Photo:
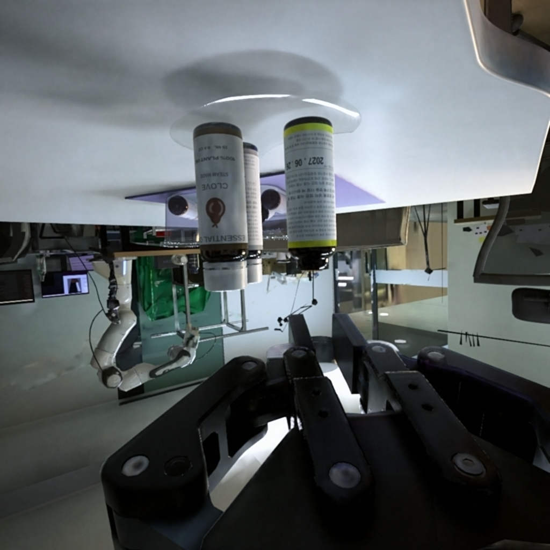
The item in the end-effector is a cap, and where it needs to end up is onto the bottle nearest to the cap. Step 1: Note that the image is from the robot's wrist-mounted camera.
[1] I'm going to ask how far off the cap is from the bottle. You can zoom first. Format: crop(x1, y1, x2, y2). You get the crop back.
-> crop(260, 240, 390, 370)
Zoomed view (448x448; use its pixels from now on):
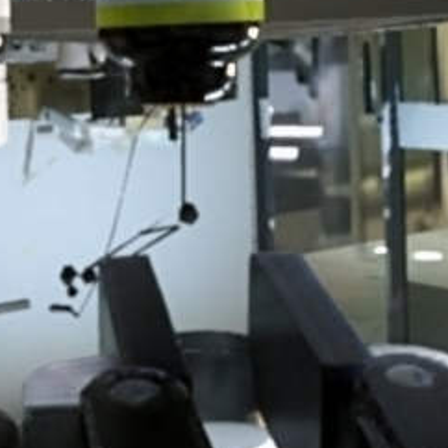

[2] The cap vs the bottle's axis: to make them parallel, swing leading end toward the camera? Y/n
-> yes

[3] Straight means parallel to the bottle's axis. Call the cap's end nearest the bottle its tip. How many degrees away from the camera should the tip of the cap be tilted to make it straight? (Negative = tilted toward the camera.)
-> -35°

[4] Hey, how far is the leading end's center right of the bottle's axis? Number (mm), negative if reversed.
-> -0.2

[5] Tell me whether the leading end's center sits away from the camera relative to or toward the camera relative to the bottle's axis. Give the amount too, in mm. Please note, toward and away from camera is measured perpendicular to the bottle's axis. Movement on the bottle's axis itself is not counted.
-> Can't tell exactly from this view: probably between 8.0 mm toward and 10.0 mm away. A closer look or another angle would help.
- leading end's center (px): [190, 354]
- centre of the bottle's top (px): [182, 100]
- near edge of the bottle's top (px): [182, 104]
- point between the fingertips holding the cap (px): [197, 318]
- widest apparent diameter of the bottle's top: 111 px
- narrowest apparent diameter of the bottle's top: 8 px
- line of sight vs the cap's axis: 71°
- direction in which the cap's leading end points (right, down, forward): [-0.05, -0.86, 0.51]
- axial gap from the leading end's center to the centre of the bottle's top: 39.3 mm
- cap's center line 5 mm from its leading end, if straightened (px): [191, 386]
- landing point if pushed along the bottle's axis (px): [181, 97]
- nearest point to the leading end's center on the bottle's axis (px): [192, 367]
